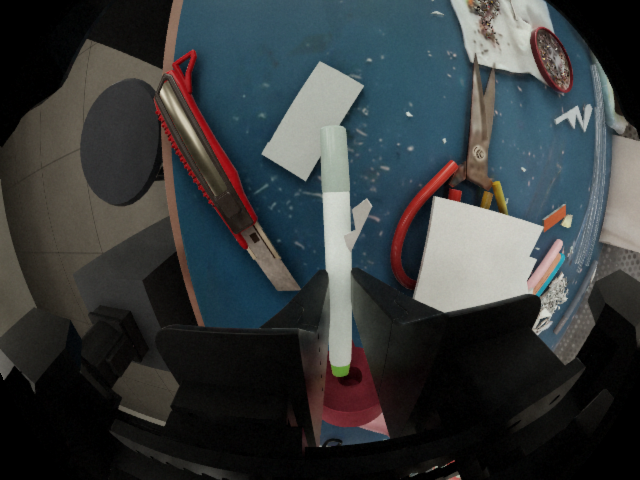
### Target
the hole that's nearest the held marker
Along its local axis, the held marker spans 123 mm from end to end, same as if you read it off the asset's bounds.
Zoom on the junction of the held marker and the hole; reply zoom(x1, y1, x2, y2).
zoom(290, 310, 390, 410)
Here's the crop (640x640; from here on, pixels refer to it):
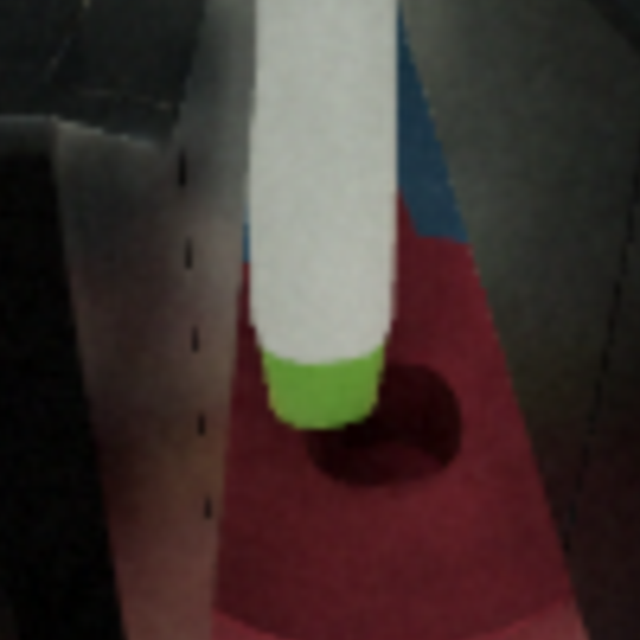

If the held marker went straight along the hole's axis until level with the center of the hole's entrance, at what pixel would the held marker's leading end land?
(322, 425)

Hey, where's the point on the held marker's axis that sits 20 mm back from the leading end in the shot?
(320, 227)

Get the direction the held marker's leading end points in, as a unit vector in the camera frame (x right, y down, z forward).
[0.05, 0.97, 0.22]

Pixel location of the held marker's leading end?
(322, 398)

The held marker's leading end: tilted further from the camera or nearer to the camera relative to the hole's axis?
Nearer

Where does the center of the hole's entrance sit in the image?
(382, 422)

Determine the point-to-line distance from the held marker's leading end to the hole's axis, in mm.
5
